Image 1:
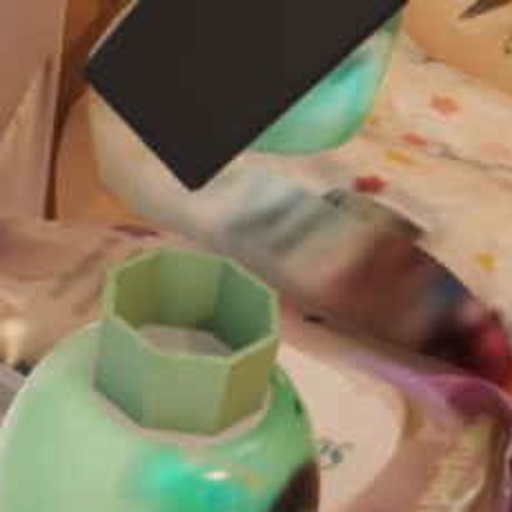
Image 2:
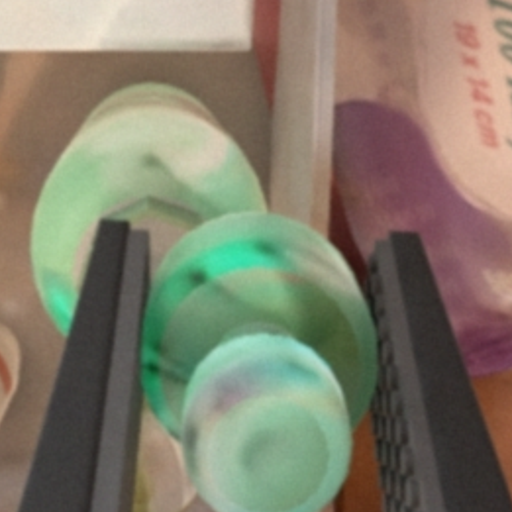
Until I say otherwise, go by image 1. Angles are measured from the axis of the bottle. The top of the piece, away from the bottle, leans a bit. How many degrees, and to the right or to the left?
3° to the right

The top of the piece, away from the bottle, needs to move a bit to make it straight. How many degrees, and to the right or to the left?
3° to the left

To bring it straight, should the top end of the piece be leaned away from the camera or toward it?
Lean it 5 degrees away from the camera.

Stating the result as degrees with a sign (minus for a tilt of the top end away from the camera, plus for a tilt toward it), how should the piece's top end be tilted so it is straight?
-5°

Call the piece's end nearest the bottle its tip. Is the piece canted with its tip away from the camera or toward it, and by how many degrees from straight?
Tip away from the camera, 5°

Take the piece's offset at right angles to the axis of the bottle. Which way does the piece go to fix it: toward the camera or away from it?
Toward the camera, 15.6 mm.

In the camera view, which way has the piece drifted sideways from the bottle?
To the right

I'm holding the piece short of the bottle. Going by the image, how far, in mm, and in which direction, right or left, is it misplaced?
2.5 mm, right
